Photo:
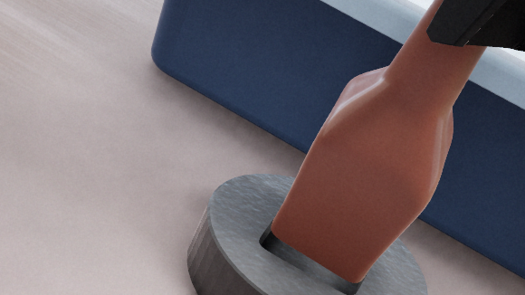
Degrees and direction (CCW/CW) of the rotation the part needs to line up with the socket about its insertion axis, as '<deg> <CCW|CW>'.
2 CW
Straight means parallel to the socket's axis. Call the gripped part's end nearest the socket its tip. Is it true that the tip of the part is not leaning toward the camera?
Yes
